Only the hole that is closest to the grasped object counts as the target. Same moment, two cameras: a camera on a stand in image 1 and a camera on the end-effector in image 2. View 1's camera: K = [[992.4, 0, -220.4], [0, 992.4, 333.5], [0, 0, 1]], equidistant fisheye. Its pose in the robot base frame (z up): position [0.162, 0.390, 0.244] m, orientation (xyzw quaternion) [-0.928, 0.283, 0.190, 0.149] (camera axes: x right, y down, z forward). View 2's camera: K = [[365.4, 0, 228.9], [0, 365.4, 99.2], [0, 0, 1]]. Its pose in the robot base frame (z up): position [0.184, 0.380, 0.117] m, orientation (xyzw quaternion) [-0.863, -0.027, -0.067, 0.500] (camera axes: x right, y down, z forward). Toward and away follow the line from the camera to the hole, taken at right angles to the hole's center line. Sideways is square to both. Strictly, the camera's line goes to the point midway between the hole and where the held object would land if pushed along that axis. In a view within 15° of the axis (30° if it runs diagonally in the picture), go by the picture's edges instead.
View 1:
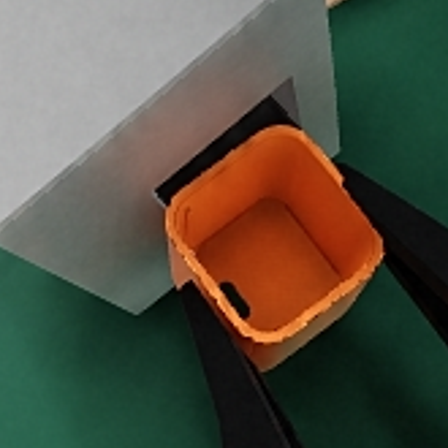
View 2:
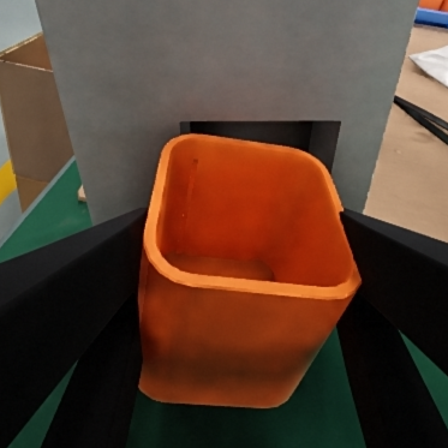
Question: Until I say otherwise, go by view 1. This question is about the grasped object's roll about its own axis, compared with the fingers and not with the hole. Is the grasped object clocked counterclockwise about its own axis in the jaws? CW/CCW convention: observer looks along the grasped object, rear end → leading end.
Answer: no
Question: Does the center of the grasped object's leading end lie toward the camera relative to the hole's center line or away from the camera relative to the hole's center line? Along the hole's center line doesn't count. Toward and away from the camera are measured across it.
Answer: away
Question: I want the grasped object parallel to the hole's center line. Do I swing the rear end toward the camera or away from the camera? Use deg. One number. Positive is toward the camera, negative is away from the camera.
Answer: 0
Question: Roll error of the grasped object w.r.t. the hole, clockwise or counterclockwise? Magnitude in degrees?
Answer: 11 degrees clockwise
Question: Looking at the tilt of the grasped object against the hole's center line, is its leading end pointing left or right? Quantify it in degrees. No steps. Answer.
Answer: 0 degrees
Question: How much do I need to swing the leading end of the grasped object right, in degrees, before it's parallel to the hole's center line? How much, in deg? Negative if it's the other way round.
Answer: 0
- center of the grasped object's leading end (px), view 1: (218, 192)
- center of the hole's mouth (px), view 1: (234, 160)
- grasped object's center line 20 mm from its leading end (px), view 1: (281, 274)
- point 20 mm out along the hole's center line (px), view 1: (299, 242)
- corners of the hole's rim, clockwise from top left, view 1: (150, 193), (291, 75), (303, 133), (184, 231)
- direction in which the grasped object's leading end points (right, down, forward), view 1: [-0.47, -0.79, 0.39]
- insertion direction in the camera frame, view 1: [-0.47, -0.80, 0.38]
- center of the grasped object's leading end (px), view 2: (229, 201)
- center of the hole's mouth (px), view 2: (256, 187)
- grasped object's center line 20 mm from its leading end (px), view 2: (232, 285)
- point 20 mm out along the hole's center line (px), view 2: (266, 266)
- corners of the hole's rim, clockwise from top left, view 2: (179, 121), (341, 120), (318, 240), (188, 242)
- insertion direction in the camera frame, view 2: [-0.02, -0.50, 0.87]
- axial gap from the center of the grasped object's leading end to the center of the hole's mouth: 2.3 mm
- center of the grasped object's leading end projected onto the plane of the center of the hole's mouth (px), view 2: (229, 194)
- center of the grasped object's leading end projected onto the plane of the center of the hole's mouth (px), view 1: (210, 183)
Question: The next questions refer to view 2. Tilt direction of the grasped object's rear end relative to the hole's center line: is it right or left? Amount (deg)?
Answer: 0 degrees
